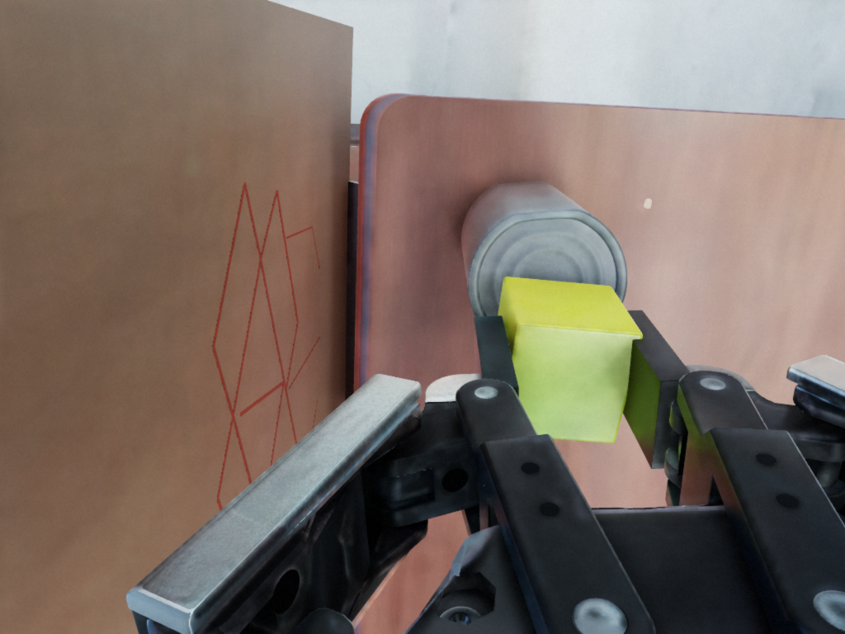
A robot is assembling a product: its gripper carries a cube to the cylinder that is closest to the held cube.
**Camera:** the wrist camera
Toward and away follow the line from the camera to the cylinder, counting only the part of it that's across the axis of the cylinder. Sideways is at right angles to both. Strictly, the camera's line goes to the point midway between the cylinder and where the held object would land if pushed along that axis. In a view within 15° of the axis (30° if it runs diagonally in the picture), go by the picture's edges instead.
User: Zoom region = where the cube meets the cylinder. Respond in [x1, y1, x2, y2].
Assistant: [380, 90, 800, 510]
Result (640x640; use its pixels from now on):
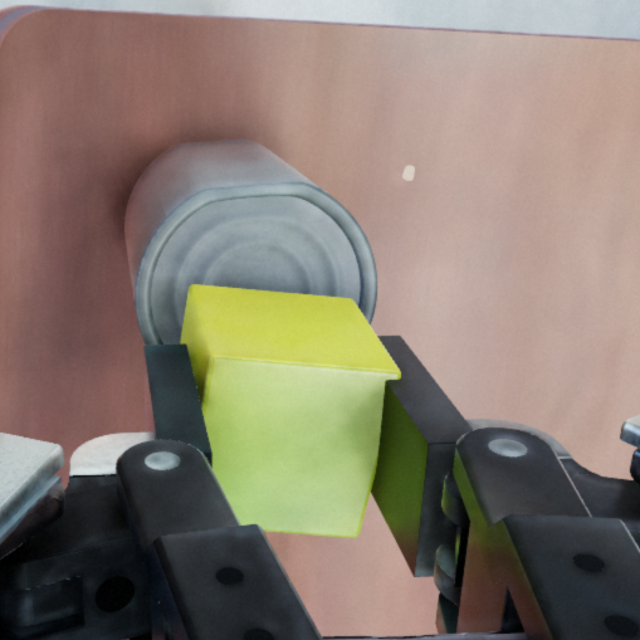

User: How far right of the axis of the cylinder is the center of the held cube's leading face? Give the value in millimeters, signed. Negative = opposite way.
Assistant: -5.8

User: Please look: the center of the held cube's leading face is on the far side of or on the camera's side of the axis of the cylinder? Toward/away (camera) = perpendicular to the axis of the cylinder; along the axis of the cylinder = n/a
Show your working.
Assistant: Leading end at (256, 368), cylinder at (255, 295)
Gap along the axis ≈ 4.8 mm
Pushed straight on, it lands at (252, 359)
Its miss has a component of 55.6 px away from the camera
Scale that way ≈ 5.23 px/mm
Offset = 55.6 / 5.23 = 10.6 mm
Answer: Far side

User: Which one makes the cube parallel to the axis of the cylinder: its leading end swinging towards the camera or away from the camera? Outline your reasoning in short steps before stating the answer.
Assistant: If it were straight, the cube would be seen about 22° from end-on
It's seen about 28° from end-on
Its back end leans 28 - 22 = 6° away from the camera, so its leading end points towards the camera
Answer: Away
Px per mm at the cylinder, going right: 5.7
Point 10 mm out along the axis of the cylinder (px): (264, 311)
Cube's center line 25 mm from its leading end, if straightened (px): (281, 422)
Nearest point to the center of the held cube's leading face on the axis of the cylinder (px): (259, 302)
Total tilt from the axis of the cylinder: 7°
